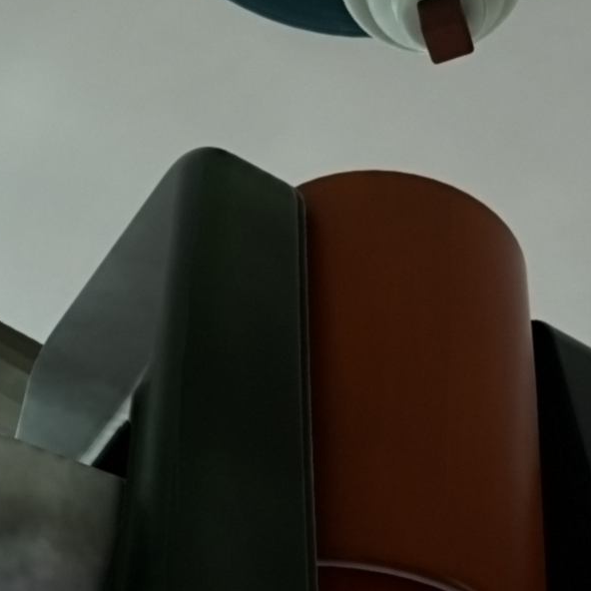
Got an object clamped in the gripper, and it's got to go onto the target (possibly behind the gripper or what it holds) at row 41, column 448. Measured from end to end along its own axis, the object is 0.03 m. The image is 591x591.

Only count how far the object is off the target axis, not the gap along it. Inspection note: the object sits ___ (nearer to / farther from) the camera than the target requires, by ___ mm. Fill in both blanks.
Farther from, 3 mm

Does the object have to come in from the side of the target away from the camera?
Yes

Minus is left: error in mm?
-7 mm

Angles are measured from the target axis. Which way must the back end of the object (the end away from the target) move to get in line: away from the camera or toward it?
Toward it

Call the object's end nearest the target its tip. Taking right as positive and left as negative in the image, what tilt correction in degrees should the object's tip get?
-8°

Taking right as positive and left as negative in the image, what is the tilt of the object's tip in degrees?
8°
